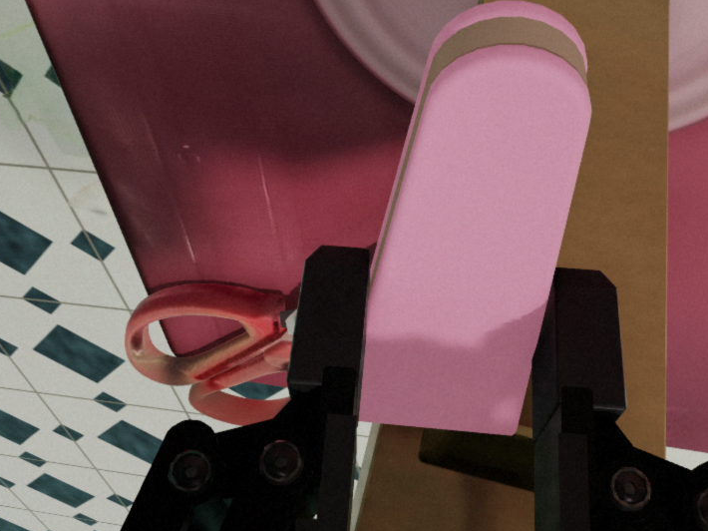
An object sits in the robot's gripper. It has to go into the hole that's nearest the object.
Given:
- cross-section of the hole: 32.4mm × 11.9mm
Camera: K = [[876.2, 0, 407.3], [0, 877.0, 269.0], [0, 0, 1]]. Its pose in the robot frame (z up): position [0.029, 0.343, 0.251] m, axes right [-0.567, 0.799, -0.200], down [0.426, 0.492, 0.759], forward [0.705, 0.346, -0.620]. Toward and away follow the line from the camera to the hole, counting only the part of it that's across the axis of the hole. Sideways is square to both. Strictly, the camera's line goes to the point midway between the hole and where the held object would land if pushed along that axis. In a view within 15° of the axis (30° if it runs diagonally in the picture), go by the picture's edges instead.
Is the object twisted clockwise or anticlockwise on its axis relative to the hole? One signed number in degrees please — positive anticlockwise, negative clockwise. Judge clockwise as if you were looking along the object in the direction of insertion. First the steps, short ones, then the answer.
Across its leading end, its midline runs from (339, 395) to (514, 412)
Matched to the hole, that would run from (342, 384) to (513, 424)
So it's rolled about 8° anticlockwise
Answer: 8
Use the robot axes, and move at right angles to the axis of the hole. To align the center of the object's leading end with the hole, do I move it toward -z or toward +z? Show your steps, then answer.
Move to the right ≈ 16.8 mm, along [-0.40, 0.88, 0.27]
Move away from the viewer ≈ 2.5 mm, along [-0.11, 0.25, -0.96]
z: 16.8 × 0.27 + 2.5 × -0.96 = 2.1 mm
Answer: +z
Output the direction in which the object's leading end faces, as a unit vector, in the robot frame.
[0.88, 0.48, -0.05]
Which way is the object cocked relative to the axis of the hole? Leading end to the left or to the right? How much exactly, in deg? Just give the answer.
right, 3 degrees
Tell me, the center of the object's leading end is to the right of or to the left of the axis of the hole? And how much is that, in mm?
left, 16.8 mm
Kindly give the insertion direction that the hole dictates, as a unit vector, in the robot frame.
[0.91, 0.42, 0.00]
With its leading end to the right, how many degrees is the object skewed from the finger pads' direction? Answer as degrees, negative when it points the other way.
-1
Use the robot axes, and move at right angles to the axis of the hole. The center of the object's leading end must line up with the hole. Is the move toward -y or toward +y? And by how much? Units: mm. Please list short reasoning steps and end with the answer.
Move to the right ≈ 16.8 mm, along [-0.40, 0.88, 0.27]
Move away from the viewer ≈ 2.5 mm, along [-0.11, 0.25, -0.96]
y: 16.8 × 0.88 + 2.5 × 0.25 = 15.4 mm
Answer: +y, 15.4 mm
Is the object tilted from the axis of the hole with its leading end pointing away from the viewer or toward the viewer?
away
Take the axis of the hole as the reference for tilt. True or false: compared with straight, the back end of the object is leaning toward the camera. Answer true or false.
true
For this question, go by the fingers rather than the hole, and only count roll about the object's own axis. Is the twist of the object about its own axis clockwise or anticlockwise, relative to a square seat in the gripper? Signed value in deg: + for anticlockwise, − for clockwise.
-1
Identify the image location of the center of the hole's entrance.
(512, 454)
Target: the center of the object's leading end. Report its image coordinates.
(427, 404)
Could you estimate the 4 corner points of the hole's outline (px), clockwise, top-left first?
(429, 400), (603, 447), (600, 509), (416, 461)
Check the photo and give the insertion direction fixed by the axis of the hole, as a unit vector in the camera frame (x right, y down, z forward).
[-0.18, 0.59, 0.78]
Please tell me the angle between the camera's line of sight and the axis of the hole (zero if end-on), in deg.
30 degrees
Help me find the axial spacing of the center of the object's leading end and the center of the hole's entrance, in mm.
4.9 mm
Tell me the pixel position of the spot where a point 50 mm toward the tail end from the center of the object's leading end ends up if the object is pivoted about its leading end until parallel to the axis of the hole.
(507, 216)
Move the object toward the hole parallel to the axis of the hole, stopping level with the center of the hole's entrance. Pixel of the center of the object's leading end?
(421, 417)
